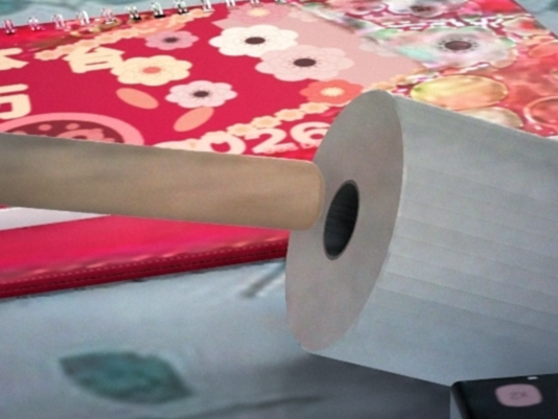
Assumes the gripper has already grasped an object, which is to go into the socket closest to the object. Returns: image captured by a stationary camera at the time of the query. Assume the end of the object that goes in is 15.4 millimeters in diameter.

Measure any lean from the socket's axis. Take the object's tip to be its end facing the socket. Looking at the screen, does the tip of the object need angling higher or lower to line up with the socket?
Lower
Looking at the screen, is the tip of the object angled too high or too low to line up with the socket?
Too high
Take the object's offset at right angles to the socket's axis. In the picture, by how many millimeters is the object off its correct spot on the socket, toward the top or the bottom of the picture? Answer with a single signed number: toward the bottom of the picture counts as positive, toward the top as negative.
-3.7 mm
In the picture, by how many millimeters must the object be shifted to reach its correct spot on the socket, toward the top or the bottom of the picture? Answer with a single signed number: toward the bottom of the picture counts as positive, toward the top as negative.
+3.7 mm
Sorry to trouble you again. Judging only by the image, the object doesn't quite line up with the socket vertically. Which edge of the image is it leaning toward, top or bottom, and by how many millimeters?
Top, 3.7 mm
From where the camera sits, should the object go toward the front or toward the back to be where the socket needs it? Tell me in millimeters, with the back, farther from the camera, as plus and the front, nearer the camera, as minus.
+6.1 mm
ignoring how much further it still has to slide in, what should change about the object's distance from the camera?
make it farther
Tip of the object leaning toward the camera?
Yes
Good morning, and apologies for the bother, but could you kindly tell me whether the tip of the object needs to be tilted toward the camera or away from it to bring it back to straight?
Away
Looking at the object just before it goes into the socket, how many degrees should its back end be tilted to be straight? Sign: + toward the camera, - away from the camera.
+8°
